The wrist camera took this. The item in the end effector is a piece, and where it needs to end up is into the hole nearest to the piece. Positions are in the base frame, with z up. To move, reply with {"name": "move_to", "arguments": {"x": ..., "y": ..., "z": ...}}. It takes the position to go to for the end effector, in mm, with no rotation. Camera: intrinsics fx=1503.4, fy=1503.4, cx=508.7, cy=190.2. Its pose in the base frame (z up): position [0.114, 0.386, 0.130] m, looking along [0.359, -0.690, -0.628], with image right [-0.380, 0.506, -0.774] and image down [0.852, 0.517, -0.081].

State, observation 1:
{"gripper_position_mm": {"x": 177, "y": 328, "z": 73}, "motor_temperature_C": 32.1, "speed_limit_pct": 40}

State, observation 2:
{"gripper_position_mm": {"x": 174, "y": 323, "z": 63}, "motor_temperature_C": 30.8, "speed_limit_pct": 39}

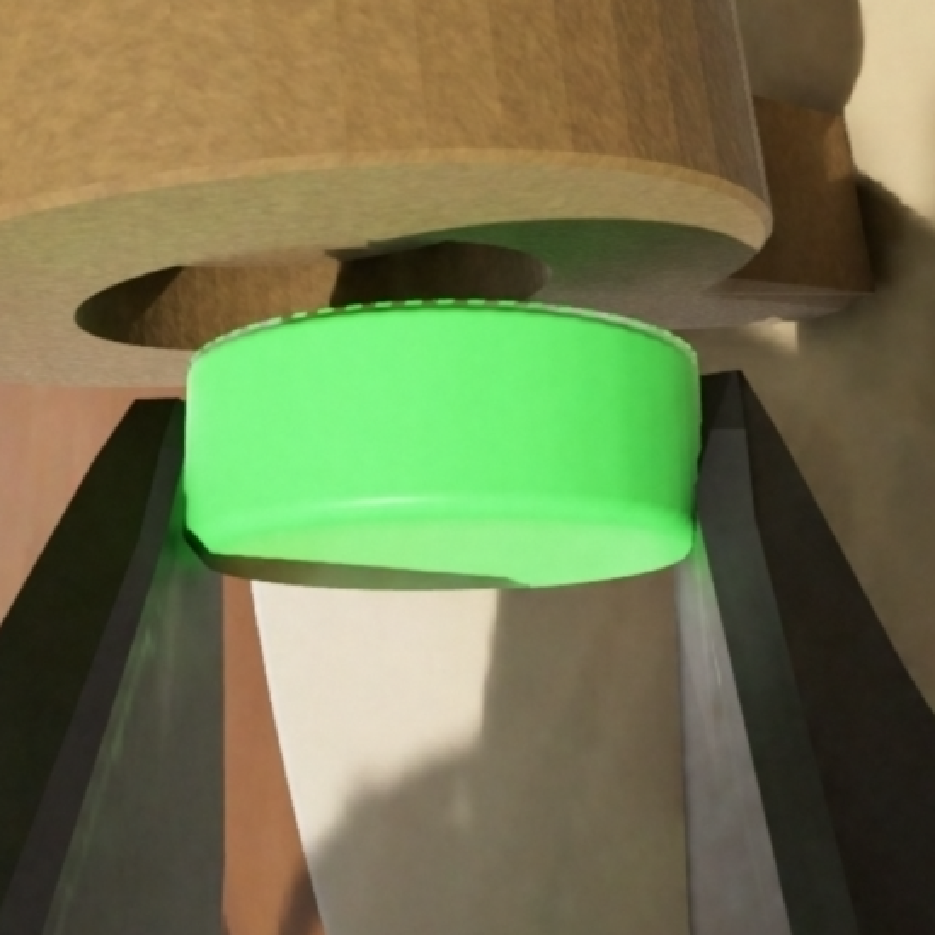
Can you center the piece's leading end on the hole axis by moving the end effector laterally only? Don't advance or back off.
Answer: {"name": "move_to", "arguments": {"x": 184, "y": 314, "z": 64}}

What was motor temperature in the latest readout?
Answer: 30.8 C
